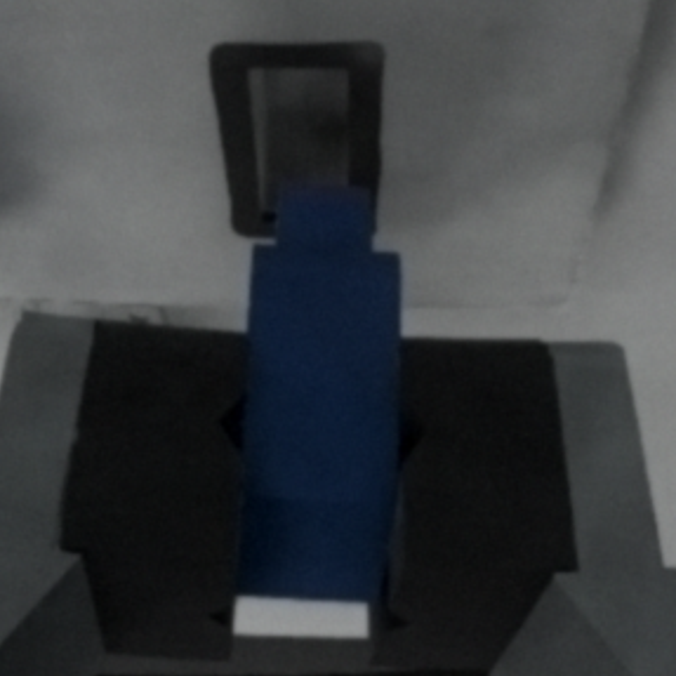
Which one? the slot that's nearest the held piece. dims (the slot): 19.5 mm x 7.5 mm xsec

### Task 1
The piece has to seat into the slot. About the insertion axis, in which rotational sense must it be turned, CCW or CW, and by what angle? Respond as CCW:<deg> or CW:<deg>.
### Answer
CCW:5
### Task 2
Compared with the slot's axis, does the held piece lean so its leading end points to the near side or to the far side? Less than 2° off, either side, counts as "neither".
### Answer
Far side
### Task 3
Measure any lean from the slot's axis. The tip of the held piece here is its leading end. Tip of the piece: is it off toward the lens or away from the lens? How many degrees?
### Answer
Away from the lens, 20°
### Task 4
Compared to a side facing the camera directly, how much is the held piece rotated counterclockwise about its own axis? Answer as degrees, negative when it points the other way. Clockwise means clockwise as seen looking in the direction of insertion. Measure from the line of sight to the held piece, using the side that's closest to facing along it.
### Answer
-4
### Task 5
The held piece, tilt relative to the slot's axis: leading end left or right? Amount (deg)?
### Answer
0°
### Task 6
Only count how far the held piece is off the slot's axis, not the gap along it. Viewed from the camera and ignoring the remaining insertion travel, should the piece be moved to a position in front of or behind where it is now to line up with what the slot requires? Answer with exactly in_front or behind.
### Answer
in_front
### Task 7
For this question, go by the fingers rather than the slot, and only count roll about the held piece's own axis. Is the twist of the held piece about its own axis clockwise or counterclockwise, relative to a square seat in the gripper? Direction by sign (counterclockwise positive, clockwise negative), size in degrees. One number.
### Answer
0
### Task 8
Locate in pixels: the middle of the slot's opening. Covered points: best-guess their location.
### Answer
[301, 151]
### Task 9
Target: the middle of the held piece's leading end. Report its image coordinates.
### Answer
[314, 284]
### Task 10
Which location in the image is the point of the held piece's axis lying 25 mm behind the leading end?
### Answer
[311, 533]
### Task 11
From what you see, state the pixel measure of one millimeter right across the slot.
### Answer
12.8
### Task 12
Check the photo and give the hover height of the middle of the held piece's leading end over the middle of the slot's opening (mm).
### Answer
9 mm
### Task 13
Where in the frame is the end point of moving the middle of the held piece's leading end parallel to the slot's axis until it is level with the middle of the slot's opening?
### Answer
[317, 192]
